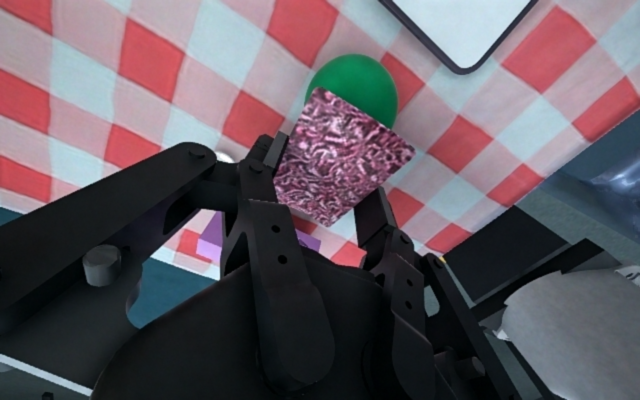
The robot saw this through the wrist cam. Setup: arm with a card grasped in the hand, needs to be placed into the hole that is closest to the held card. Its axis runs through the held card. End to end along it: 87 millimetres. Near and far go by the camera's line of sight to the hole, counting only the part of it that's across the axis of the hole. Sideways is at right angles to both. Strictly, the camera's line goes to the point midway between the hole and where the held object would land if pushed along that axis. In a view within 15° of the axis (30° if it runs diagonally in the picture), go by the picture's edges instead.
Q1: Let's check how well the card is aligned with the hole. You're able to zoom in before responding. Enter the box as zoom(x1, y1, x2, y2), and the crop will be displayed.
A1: zoom(180, 80, 400, 300)
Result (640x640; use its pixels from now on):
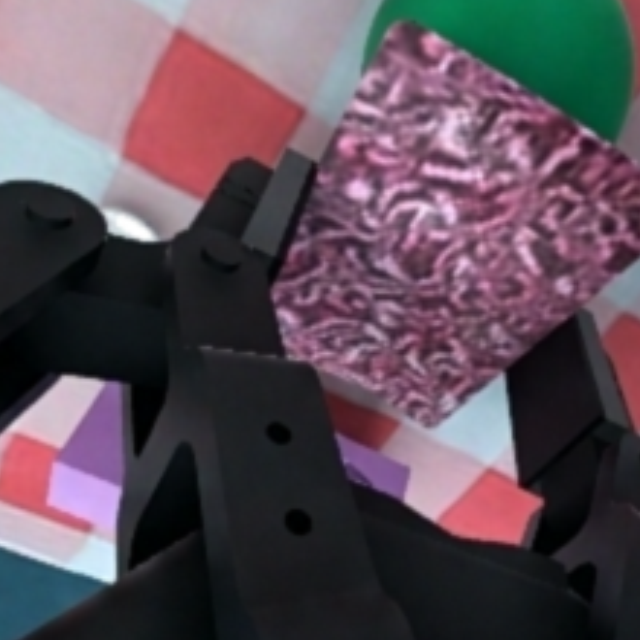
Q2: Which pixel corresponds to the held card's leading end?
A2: [335, 379]
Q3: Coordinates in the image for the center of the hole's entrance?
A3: [288, 438]
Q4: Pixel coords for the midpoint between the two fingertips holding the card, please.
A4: [422, 276]
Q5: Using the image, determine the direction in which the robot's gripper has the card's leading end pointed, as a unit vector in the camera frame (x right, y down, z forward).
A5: [-0.47, 0.51, 0.72]
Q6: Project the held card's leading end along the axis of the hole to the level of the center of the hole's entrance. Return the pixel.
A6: [283, 448]
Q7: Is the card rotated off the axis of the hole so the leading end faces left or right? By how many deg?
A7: 1° left
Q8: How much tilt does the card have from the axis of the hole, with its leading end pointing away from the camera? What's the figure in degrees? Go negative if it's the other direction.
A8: 0
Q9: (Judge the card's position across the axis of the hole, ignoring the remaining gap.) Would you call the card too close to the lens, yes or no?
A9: Yes
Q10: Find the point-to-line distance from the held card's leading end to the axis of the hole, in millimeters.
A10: 4
